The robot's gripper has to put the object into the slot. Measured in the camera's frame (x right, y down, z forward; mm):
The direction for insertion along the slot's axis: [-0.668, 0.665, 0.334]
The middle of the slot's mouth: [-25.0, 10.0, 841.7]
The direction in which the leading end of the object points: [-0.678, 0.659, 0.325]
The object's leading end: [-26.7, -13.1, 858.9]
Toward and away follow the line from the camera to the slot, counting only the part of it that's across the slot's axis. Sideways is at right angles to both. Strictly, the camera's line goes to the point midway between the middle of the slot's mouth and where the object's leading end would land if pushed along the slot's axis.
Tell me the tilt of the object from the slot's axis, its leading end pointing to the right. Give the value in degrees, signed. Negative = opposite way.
-1
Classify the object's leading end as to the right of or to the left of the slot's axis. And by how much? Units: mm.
left, 17 mm
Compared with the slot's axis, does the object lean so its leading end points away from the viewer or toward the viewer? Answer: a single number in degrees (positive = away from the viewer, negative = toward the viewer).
-1
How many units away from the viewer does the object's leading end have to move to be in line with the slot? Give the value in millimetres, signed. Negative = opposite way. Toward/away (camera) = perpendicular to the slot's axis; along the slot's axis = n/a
-22
